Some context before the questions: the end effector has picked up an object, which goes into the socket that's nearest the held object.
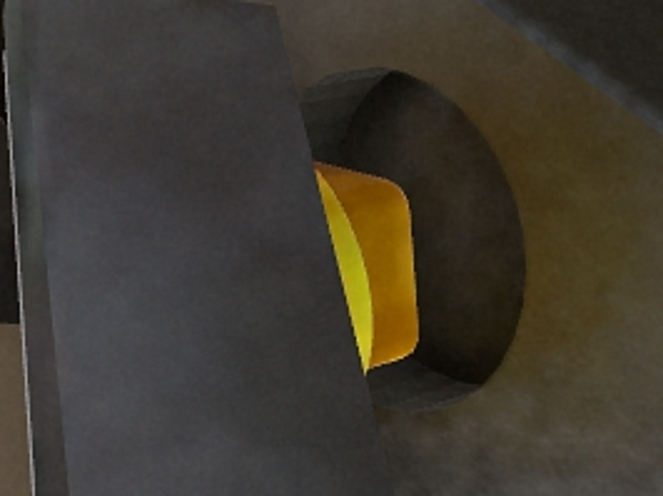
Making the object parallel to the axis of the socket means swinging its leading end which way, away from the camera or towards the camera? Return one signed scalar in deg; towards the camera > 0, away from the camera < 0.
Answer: -11
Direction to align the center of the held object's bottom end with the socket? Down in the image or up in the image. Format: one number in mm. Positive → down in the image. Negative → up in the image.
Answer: -0.7
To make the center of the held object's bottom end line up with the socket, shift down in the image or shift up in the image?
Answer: Up
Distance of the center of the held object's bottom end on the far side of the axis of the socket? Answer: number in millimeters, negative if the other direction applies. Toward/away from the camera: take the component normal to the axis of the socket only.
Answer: 0.4
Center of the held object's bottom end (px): x=359, y=254
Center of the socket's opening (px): x=380, y=239
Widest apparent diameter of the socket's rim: 353 px
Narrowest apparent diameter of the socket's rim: 257 px
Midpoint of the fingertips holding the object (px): x=56, y=203
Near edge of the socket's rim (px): x=517, y=205
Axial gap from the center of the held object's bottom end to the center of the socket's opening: 2.5 mm
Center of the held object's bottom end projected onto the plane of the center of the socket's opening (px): x=379, y=249
